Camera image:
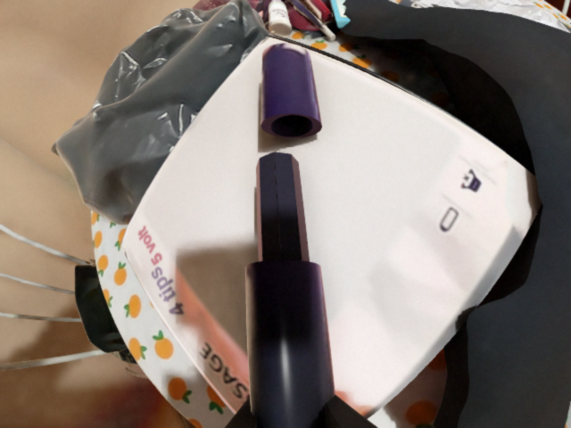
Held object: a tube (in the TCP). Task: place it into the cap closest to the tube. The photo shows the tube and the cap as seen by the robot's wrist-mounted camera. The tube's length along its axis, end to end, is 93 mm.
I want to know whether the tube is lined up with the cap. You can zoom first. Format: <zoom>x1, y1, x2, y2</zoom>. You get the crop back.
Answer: <zoom>140, 60, 390, 310</zoom>
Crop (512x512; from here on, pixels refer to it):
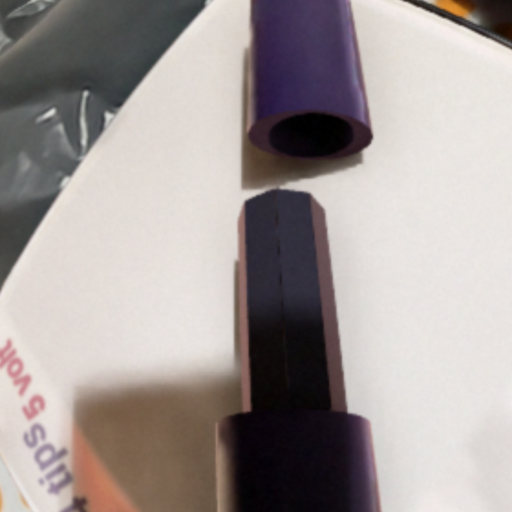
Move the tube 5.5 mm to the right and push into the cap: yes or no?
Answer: No. Swing the tube's tail end 12.1° further from the camera, pivoting on its leading end. Then make that move, and guide it straight in.
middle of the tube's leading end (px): [281, 214]
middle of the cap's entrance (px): [311, 136]
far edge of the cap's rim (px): [311, 157]
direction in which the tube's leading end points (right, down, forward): [-0.07, -0.90, 0.43]
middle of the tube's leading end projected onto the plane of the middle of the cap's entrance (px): [278, 139]
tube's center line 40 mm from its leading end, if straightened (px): [292, 476]
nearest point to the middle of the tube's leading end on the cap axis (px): [316, 212]
